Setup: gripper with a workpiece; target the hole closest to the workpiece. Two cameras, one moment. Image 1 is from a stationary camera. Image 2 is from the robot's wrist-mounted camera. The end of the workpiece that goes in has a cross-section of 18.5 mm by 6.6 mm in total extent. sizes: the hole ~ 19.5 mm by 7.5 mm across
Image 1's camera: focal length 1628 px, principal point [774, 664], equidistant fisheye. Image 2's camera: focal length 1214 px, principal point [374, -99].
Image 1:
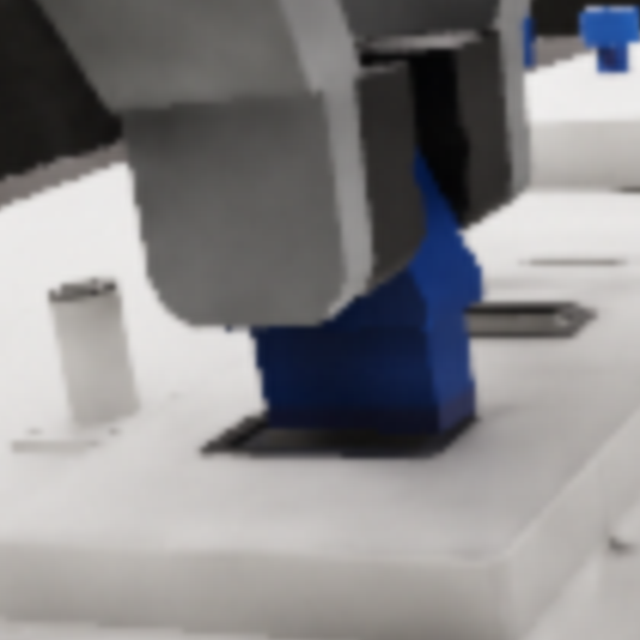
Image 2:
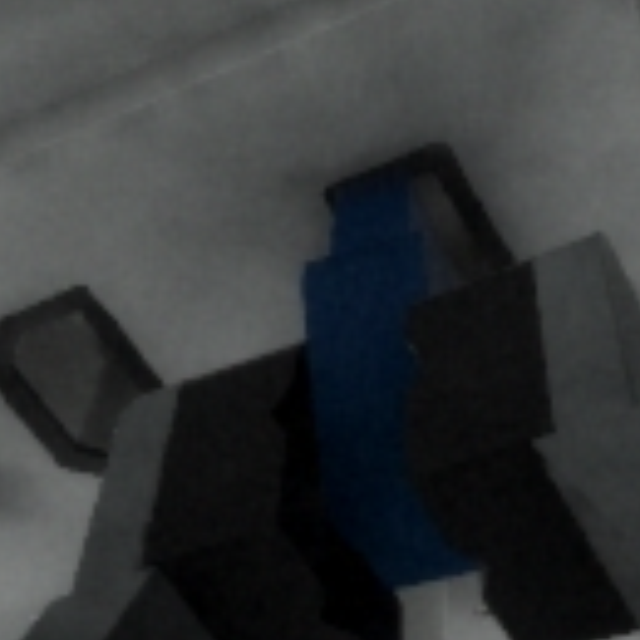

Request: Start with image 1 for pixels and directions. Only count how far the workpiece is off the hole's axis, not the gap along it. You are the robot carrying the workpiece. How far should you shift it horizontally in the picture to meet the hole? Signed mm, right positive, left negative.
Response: -3.3 mm
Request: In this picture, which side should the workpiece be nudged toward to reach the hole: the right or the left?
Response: It should be nudged toward the left.
